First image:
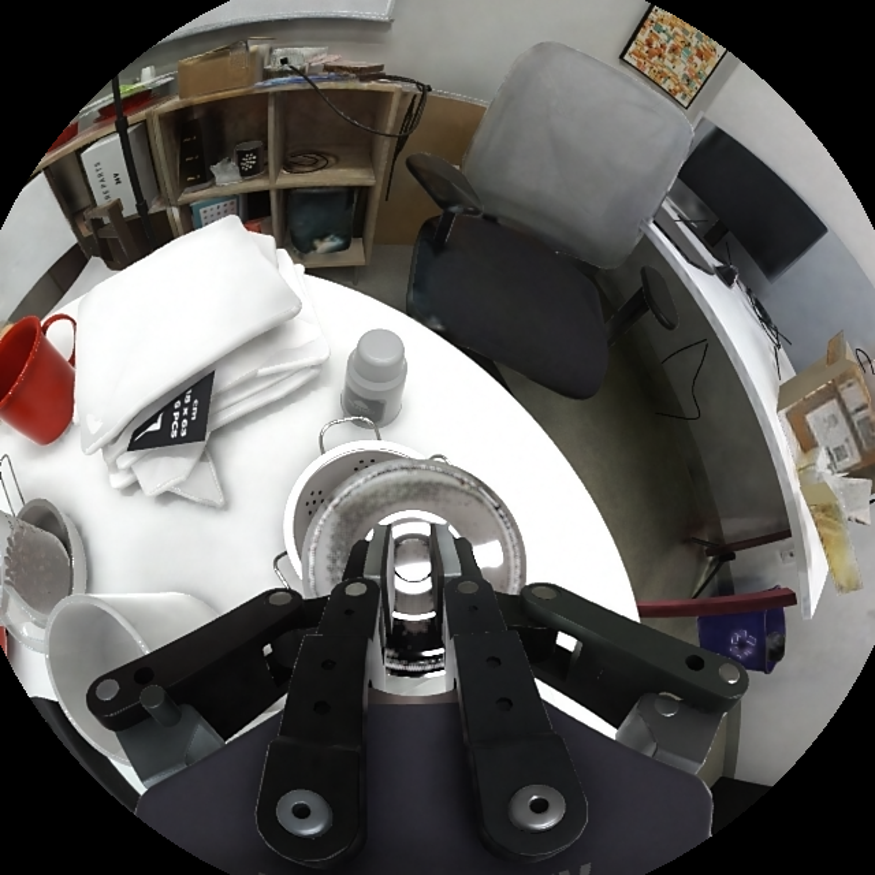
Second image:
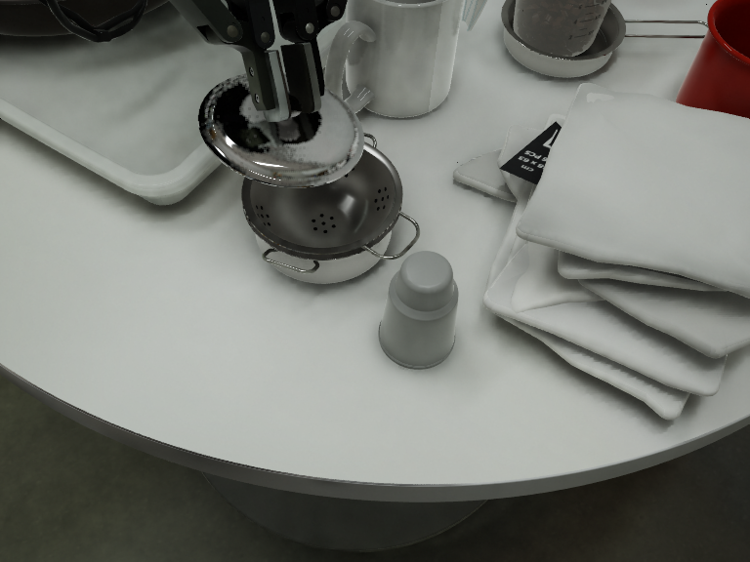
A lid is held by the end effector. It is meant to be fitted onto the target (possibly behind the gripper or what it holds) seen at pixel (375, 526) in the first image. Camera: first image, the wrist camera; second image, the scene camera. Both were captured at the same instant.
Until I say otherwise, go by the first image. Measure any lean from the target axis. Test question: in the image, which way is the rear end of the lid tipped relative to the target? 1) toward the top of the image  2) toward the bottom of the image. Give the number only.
1
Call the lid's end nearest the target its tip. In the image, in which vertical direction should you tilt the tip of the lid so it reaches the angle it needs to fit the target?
Up
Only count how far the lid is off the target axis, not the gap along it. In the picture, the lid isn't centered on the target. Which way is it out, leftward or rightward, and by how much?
Rightward, 13.2 mm
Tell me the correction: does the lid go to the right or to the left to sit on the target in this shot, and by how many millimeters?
To the left, 13.2 millimeters
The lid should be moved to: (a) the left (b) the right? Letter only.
a
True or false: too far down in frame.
True
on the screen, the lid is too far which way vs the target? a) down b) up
a
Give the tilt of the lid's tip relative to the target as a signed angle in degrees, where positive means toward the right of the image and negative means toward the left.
+11°
